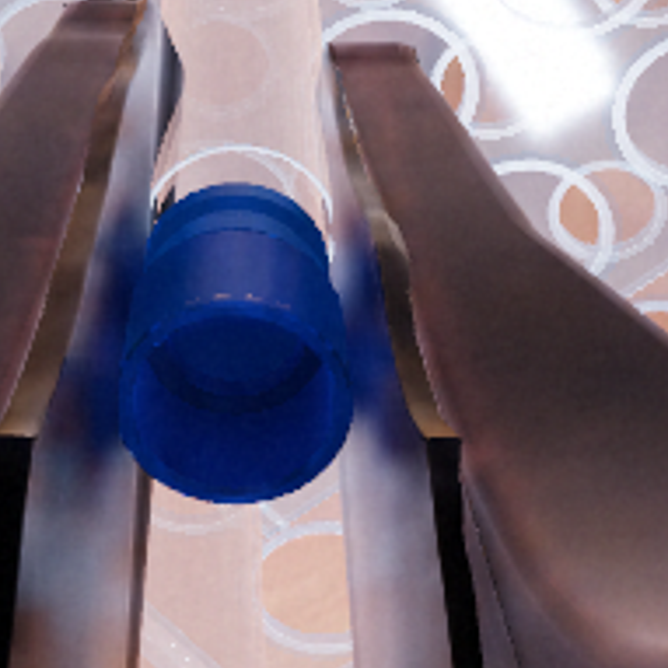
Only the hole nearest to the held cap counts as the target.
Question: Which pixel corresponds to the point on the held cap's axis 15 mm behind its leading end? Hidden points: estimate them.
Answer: (233, 389)

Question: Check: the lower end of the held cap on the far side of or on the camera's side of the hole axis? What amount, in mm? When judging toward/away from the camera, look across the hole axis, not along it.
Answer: Camera's side, 1 mm

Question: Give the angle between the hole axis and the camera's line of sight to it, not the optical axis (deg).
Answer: 32 deg

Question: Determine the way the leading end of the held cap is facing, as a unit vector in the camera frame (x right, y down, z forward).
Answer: [0.03, -0.39, 0.92]

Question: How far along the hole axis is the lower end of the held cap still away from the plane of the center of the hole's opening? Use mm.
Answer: 3 mm

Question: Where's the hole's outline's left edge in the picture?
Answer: (146, 228)

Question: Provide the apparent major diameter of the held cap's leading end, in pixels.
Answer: 181 px

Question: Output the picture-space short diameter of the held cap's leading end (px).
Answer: 158 px

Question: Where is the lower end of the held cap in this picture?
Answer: (236, 251)

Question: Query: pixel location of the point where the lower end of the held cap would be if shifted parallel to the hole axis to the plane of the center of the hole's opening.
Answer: (237, 222)

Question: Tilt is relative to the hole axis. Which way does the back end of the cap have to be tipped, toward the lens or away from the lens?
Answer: Away from the lens

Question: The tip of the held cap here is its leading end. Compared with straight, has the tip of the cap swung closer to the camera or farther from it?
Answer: farther

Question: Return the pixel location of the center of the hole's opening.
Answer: (239, 230)
